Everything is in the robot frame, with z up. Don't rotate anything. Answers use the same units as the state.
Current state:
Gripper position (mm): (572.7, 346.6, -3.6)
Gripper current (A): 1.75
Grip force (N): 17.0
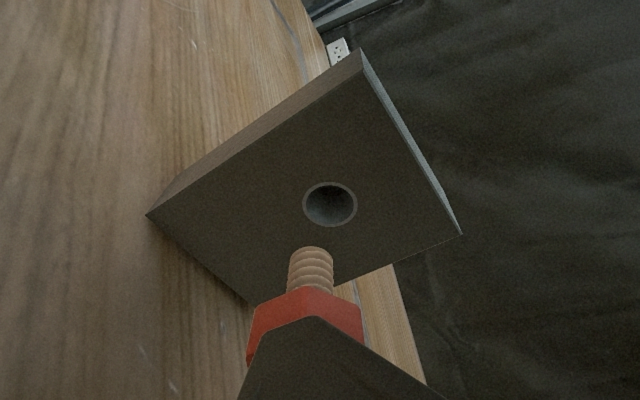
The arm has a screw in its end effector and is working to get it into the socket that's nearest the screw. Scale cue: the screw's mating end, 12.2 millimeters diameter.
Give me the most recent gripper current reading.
1.75 A

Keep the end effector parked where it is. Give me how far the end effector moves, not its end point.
(0.0, 0.0, 0.0)
